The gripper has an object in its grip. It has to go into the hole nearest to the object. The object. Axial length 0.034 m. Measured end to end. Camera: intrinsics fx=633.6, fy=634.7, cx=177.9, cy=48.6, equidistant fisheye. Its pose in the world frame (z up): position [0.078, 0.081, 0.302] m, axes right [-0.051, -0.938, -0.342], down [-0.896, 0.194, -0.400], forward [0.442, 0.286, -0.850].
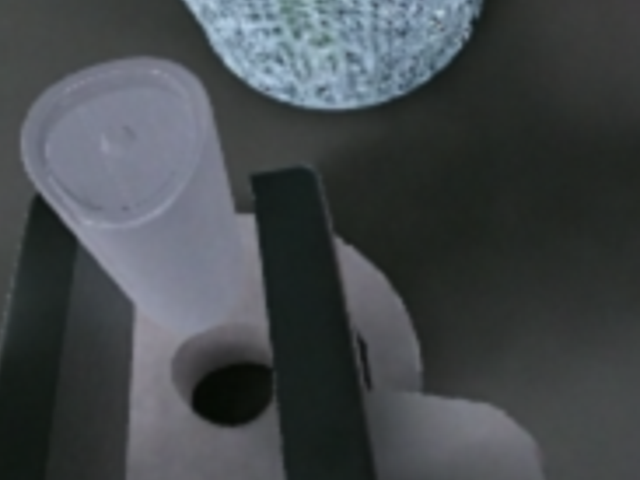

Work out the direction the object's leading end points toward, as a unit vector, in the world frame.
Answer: [-0.22, 0.18, -0.96]

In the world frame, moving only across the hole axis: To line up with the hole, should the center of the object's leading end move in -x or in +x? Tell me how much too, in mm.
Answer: -x, 4 mm

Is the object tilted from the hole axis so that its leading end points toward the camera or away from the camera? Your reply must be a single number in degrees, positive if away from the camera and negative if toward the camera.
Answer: 8

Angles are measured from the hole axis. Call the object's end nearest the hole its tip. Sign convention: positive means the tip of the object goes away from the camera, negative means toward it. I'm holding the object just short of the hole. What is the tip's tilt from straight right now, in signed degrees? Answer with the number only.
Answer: 8

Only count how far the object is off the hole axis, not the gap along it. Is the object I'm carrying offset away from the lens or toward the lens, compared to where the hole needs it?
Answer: It's offset away from the lens.

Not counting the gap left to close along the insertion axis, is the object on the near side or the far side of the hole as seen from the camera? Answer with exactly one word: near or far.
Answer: far

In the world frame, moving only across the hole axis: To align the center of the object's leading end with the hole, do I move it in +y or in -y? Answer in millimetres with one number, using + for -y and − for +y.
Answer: 2

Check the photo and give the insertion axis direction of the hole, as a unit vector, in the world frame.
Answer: [-0.36, 0.17, -0.92]

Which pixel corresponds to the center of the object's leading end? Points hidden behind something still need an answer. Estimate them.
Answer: (185, 273)

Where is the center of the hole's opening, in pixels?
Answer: (227, 372)

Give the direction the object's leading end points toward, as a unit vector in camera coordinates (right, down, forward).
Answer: [0.17, 0.62, 0.77]

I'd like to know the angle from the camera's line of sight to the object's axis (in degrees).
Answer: 21°

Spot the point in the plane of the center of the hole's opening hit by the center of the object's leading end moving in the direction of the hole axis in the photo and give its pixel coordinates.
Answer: (214, 347)

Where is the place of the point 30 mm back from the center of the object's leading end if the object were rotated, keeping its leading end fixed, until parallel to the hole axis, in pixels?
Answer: (128, 116)
